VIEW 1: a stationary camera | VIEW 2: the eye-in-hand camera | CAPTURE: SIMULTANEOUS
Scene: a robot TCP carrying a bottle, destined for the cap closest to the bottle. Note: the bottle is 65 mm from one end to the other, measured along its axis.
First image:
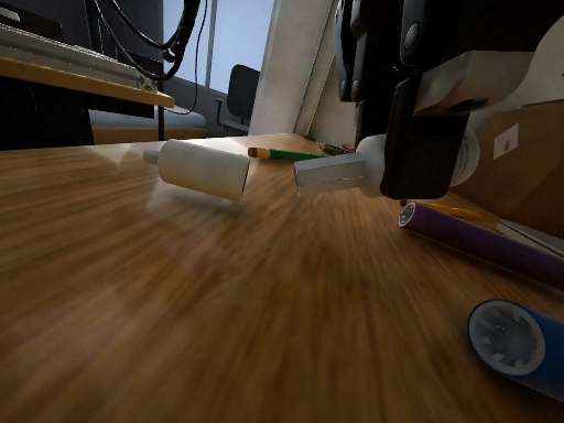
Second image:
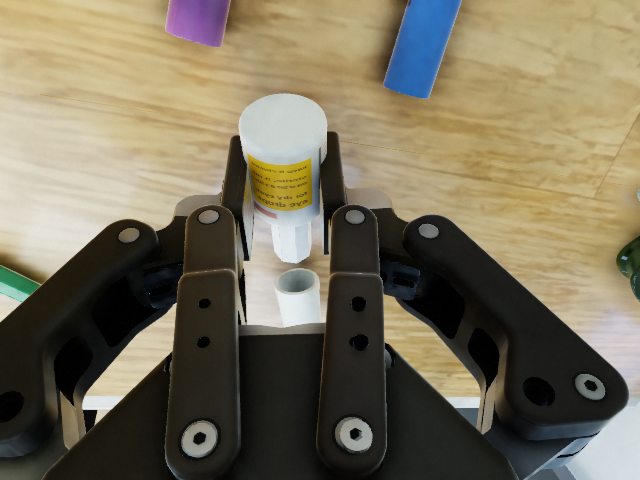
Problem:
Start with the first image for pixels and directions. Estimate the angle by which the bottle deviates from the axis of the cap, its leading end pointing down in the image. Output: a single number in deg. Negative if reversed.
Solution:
+23
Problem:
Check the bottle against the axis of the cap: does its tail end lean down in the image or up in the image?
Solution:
Up
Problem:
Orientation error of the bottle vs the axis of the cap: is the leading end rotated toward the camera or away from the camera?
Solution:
Away
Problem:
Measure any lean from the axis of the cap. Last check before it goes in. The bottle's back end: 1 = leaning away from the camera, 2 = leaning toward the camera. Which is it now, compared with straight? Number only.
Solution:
2
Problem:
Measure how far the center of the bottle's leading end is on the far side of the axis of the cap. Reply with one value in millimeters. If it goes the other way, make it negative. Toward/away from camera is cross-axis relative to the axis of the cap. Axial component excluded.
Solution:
-1.8
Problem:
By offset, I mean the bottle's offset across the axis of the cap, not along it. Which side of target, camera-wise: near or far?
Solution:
Near.
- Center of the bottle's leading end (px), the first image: (296, 179)
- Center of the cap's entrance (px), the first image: (245, 180)
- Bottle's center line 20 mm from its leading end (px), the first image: (343, 172)
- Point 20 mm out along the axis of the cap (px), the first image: (291, 192)
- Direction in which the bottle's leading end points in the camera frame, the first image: [-0.99, 0.15, 0.01]
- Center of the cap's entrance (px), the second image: (296, 280)
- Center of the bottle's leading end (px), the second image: (293, 247)
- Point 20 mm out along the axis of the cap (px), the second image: (291, 241)
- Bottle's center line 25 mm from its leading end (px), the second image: (289, 208)
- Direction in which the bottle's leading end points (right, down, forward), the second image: [0.00, 0.58, 0.82]
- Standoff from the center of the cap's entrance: 20.5 mm
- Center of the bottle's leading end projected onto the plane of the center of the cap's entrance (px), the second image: (298, 288)
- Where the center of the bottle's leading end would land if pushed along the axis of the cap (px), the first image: (248, 166)
